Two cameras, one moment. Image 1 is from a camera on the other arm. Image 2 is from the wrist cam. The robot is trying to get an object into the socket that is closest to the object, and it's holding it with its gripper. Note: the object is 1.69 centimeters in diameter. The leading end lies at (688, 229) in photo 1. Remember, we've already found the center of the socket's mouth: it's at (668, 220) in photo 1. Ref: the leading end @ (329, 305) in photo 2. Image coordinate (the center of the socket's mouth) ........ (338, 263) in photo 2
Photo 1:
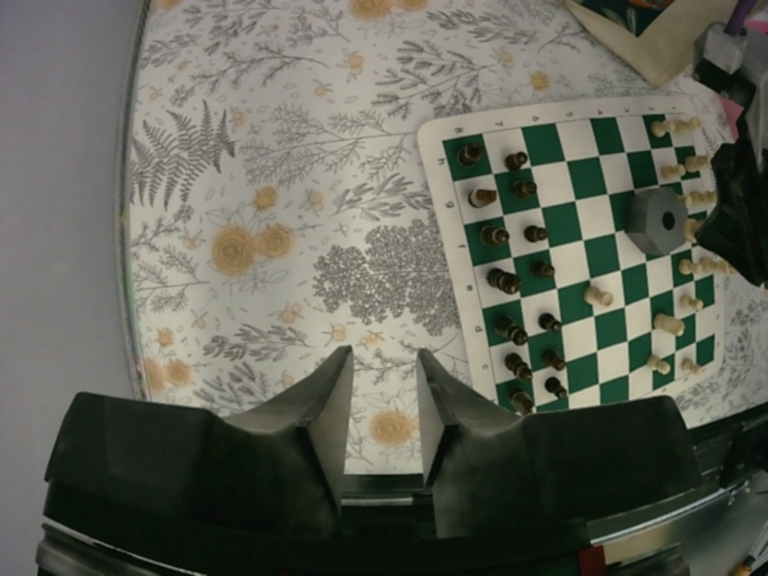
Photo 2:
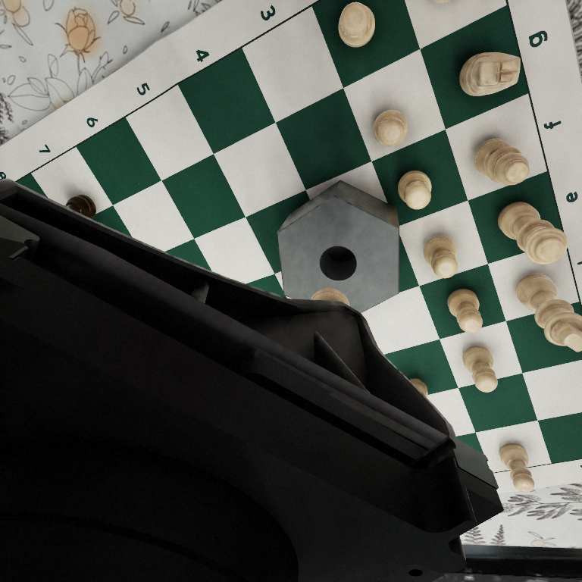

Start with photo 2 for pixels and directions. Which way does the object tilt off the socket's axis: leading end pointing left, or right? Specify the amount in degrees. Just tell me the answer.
Right, 0.1°
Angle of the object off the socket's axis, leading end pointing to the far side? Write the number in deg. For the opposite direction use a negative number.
-0.9
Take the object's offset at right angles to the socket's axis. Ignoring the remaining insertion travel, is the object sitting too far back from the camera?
Yes.
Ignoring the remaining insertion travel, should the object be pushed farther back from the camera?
No.
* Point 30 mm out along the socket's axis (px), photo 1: (690, 220)
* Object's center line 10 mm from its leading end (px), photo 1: (695, 229)
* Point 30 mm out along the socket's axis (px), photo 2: (331, 290)
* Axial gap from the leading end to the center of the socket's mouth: 29.7 mm
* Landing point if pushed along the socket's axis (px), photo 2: (335, 278)
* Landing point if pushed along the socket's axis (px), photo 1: (667, 228)
